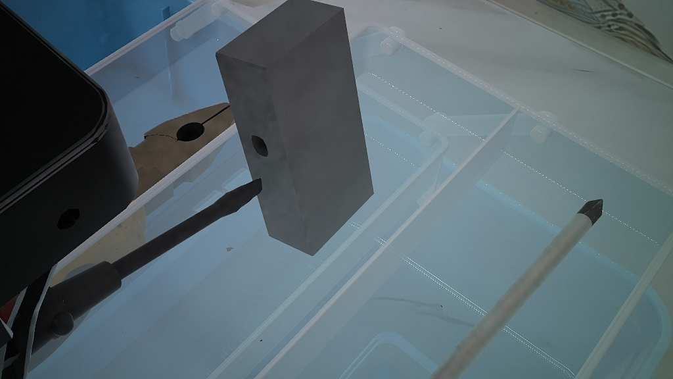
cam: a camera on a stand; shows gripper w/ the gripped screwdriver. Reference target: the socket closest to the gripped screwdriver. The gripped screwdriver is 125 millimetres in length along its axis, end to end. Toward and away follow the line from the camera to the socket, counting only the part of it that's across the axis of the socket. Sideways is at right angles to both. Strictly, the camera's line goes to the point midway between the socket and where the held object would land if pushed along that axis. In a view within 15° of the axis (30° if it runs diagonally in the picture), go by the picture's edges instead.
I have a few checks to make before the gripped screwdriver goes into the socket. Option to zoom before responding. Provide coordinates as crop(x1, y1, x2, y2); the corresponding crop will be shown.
crop(170, 110, 330, 270)
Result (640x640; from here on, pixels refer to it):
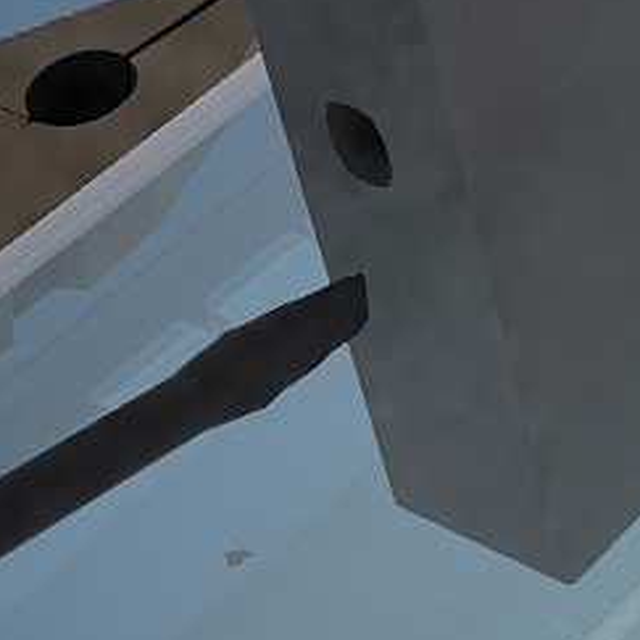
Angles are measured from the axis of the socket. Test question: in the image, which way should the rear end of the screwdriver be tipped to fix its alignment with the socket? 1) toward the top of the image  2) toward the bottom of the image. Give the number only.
2
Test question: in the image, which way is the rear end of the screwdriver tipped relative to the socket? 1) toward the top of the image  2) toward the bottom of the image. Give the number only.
1
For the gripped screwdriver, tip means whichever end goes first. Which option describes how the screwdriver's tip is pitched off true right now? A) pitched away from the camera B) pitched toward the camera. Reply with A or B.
A
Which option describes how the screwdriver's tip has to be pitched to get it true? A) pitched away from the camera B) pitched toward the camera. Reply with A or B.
B
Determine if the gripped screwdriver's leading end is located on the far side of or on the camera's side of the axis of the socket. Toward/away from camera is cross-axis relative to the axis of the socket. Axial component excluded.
far side
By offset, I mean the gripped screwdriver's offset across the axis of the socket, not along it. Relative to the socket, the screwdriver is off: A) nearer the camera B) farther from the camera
B
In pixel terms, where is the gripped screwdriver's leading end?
[364, 297]
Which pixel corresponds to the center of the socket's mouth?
[359, 145]
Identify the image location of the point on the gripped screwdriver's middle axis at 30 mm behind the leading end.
[19, 506]
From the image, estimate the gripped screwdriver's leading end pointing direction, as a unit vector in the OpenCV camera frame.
[0.65, -0.43, 0.62]
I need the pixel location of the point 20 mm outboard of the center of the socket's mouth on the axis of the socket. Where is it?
[152, 321]
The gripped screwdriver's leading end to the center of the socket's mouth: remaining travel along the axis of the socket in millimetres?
5 mm
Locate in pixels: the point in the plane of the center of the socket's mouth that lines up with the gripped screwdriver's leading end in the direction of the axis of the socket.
[409, 257]
